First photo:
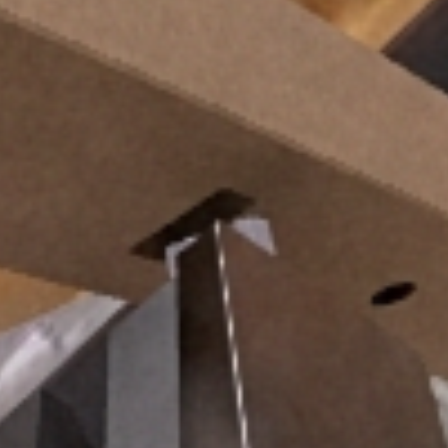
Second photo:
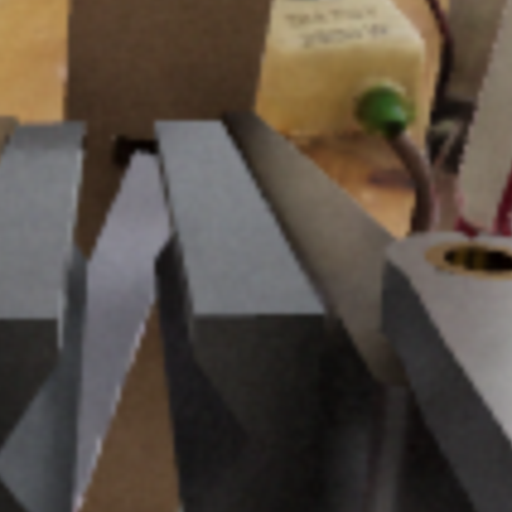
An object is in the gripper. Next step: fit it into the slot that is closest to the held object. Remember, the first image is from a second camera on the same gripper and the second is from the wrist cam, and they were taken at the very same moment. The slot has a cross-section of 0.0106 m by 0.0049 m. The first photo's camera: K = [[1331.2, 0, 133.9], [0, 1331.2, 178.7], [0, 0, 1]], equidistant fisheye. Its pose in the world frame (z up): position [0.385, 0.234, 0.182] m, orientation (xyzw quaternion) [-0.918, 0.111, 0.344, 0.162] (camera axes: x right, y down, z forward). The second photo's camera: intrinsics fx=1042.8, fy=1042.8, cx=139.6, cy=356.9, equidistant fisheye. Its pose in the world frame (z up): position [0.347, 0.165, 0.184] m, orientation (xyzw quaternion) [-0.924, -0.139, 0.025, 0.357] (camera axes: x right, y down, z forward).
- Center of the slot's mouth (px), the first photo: (192, 226)
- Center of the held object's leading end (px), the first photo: (215, 232)
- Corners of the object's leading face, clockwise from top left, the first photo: (163, 247), (248, 216), (268, 218), (183, 248)
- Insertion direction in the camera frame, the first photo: [-0.24, -0.84, 0.49]
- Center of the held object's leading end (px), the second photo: (166, 165)
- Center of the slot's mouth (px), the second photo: (153, 155)
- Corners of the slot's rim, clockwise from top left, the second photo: (114, 136), (196, 145), (192, 174), (111, 166)
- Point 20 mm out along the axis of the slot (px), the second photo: (143, 259)
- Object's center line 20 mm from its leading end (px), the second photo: (120, 284)
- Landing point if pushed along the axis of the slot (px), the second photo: (167, 158)
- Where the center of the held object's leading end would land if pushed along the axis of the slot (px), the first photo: (210, 216)
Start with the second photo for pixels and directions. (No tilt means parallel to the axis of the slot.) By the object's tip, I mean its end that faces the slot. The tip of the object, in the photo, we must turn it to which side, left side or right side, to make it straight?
left
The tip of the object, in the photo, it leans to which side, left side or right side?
right
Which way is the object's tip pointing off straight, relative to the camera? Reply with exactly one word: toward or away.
toward
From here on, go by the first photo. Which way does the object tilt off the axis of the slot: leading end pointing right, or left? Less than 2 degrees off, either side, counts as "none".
Right
